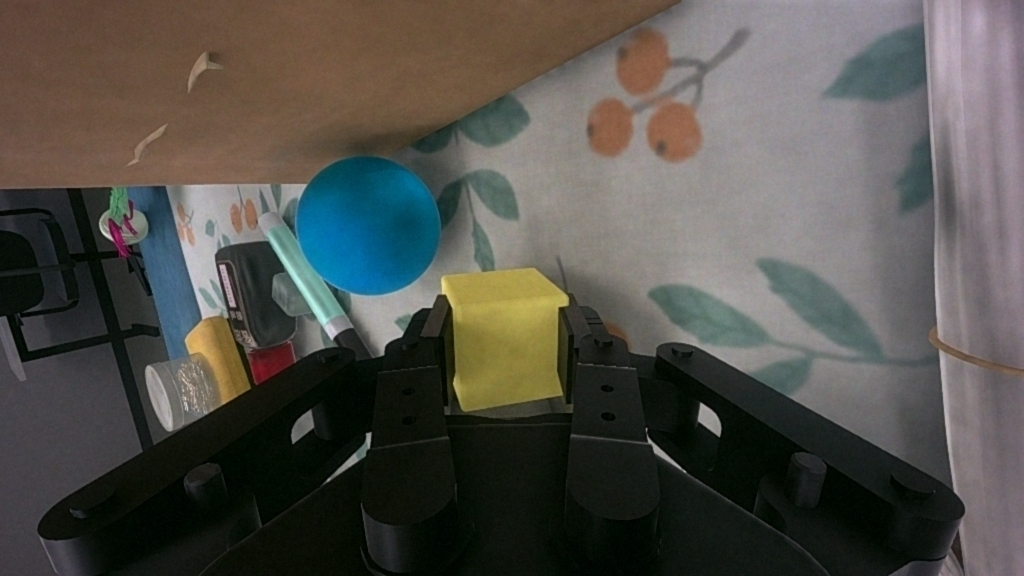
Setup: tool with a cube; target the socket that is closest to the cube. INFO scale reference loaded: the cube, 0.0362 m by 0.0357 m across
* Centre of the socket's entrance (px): (502, 388)
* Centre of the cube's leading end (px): (502, 379)
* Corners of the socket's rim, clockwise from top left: (450, 366), (548, 363), (567, 415), (443, 420)
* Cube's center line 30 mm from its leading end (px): (501, 300)
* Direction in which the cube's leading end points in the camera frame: [0.01, 0.95, 0.30]
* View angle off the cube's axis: 61°
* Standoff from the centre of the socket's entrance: 1.3 mm
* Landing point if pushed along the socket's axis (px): (502, 382)
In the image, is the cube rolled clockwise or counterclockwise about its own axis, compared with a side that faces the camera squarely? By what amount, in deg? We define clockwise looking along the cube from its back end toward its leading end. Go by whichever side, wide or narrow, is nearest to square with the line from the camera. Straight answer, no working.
Counterclockwise, 15°
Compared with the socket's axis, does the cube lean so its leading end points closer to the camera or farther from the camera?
Farther
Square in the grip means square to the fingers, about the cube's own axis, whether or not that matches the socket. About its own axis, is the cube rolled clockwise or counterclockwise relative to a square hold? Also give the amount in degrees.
Counterclockwise, 15°
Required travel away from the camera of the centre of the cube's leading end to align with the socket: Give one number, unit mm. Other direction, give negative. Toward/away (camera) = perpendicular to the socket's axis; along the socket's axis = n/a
-4.6
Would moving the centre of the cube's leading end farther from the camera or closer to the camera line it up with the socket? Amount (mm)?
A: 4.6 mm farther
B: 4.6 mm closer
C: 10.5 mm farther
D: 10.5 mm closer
B
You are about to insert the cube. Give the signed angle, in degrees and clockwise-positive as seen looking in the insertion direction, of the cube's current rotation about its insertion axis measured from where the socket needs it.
-12°
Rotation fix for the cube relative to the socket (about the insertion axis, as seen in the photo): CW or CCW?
CW
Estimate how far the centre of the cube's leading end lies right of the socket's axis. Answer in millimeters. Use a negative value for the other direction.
0.2
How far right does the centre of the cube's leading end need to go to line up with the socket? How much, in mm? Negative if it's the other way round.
-0.2
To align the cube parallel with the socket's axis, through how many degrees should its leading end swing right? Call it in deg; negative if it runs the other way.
0
